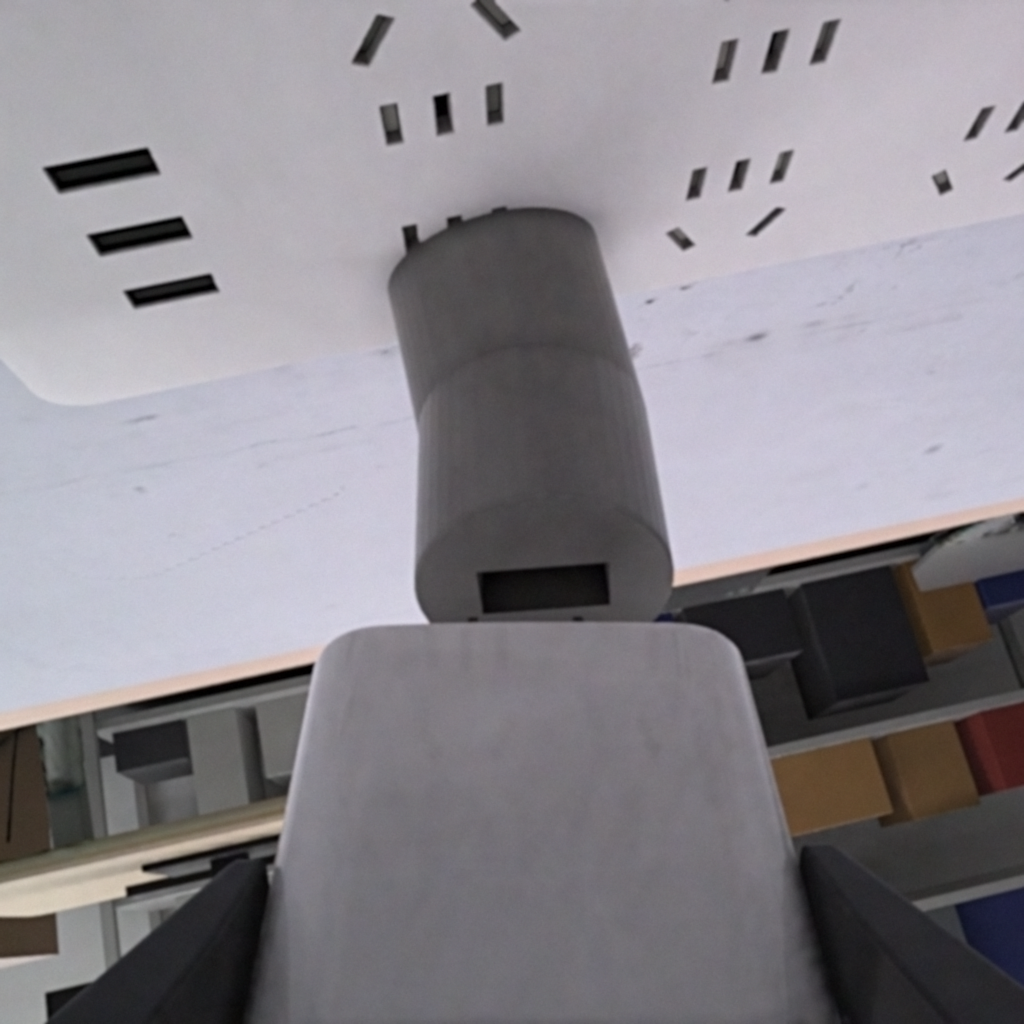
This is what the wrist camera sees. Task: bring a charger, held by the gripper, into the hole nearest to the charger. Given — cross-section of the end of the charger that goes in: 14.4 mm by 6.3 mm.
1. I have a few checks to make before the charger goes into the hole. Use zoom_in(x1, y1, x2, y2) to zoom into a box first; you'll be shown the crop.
zoom_in(290, 400, 910, 1020)
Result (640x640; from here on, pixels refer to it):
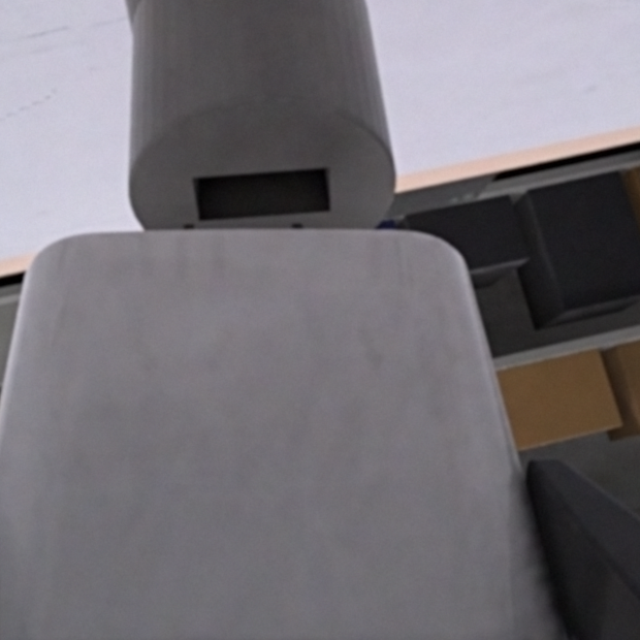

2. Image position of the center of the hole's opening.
(262, 194)

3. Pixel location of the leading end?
(242, 233)

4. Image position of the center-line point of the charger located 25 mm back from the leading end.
(247, 382)

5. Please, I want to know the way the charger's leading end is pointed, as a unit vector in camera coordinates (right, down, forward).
[-0.01, -0.55, 0.84]

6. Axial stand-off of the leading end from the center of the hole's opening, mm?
3 mm

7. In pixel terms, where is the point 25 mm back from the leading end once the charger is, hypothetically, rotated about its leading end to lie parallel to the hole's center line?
(252, 415)

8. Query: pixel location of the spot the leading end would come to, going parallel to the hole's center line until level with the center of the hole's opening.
(241, 212)

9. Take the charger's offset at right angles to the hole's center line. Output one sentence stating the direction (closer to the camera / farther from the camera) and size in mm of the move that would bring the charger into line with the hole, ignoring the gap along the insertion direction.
Move it 3 mm closer to the camera.

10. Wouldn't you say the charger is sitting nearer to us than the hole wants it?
No

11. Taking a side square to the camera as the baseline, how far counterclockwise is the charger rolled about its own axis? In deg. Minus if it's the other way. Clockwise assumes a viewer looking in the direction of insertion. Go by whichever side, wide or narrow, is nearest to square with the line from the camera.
-1.9

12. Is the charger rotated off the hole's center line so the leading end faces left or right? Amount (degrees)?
0.7 degrees right

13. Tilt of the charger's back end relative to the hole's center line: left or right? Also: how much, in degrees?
0.7 degrees left

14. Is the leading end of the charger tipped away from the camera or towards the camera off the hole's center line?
away

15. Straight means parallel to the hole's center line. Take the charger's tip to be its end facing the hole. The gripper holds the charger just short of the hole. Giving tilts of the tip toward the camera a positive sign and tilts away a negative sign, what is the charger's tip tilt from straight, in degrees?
-13.4°

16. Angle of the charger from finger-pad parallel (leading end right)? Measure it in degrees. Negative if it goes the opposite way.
0.0

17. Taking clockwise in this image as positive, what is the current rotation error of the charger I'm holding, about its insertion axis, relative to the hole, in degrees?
+4.6°

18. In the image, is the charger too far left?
Yes

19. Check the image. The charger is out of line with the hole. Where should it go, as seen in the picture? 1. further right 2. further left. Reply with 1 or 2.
1

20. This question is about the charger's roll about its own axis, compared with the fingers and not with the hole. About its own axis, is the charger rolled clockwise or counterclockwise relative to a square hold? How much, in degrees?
1.8 degrees clockwise
